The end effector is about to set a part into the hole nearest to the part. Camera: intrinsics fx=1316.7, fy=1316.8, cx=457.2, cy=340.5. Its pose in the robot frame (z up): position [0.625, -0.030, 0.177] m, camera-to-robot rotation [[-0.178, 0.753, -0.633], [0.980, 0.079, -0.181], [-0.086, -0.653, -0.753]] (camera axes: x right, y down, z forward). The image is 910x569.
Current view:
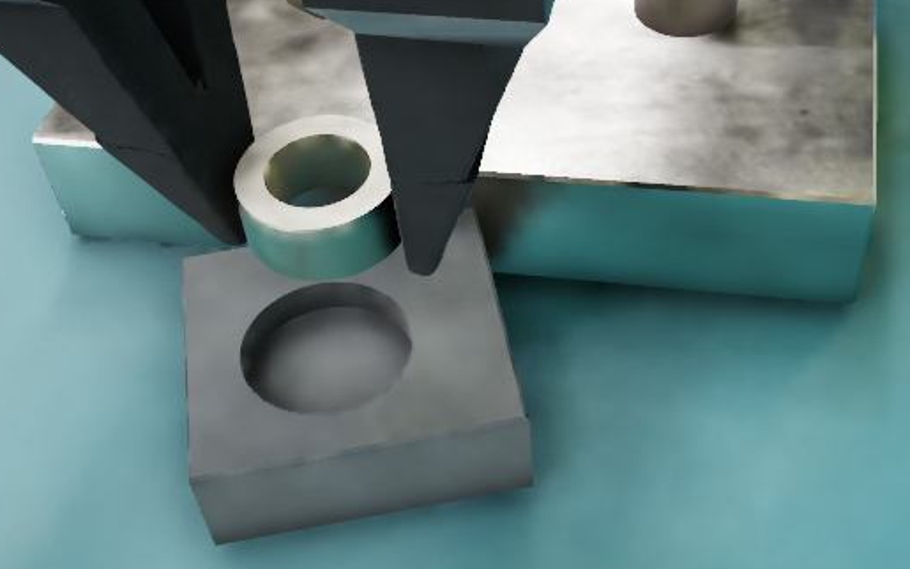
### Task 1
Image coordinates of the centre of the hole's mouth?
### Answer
(325, 345)

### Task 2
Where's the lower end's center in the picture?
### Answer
(328, 221)

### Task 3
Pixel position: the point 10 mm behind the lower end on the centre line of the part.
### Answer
(317, 172)

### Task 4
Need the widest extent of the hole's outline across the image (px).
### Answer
175 px

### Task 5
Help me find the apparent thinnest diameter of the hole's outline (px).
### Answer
129 px

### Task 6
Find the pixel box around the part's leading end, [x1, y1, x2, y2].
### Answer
[246, 165, 410, 282]

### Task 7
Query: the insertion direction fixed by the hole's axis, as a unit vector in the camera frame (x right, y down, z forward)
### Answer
[0.09, 0.65, 0.75]

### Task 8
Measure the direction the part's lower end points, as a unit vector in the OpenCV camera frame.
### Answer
[0.08, 0.64, 0.76]

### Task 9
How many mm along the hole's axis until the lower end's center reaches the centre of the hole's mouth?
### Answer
22.2 mm

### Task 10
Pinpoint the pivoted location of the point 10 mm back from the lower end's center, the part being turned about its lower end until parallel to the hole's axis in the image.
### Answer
(317, 171)

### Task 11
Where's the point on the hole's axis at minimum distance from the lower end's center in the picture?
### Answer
(301, 248)

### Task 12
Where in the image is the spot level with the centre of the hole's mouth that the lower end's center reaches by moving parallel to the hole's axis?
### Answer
(350, 319)

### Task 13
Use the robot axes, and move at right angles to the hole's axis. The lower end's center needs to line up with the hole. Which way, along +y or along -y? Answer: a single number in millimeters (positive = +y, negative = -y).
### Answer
-2.7

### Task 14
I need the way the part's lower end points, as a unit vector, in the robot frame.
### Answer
[-0.01, 0.00, -1.00]

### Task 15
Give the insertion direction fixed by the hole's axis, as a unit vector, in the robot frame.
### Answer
[0.00, 0.00, -1.00]

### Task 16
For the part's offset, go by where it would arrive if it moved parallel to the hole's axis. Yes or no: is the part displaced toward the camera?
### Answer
No

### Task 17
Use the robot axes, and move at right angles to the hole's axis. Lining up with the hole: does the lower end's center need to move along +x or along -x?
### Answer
+x
